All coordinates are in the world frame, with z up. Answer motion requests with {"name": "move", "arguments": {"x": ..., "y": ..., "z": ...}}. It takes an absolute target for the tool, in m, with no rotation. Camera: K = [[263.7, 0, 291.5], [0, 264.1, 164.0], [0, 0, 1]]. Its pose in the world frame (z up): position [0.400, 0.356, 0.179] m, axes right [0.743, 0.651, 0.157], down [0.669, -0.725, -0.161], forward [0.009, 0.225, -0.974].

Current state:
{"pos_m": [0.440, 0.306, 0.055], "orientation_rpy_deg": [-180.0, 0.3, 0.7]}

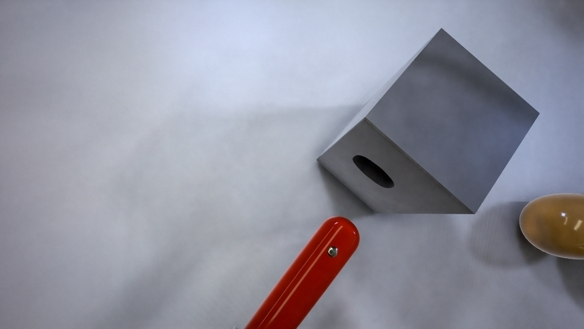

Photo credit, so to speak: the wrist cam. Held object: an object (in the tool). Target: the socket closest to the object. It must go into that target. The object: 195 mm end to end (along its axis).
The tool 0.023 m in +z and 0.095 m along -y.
{"name": "move", "arguments": {"x": 0.440, "y": 0.211, "z": 0.078}}
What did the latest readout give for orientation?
[-180.0, 0.3, 0.7]
